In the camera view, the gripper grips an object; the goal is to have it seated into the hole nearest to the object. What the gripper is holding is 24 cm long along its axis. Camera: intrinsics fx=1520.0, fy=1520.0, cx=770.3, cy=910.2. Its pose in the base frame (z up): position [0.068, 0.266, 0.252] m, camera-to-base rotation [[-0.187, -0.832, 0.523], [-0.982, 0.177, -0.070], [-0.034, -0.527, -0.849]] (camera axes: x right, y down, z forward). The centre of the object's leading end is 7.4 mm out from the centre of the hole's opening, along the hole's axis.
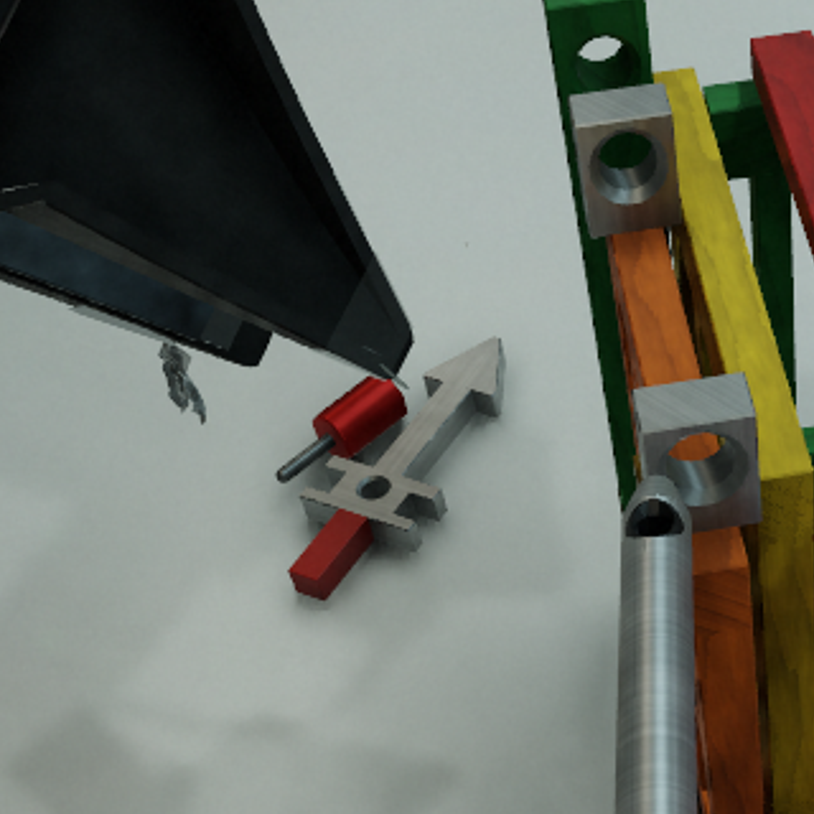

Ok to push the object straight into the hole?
Not yet. Tilt the object's rear end 8 degrees to the right and 5 degrees away from the viewer, pivoting on its leading end. Shift the object 5.9 mm to the right and 5.1 mm away from the viewer. Then push it straight in.
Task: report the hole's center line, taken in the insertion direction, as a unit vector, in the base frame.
[1.00, 0.00, -0.01]
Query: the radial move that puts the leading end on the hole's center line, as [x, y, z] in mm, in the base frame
[0.0, -6.3, -4.6]
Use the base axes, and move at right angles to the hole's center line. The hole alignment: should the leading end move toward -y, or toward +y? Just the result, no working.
-y
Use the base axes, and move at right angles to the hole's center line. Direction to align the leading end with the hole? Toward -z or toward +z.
-z
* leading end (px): [656, 489]
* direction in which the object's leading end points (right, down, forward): [-0.04, -0.80, 0.60]
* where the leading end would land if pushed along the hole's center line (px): [647, 447]
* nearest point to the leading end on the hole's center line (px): [712, 510]
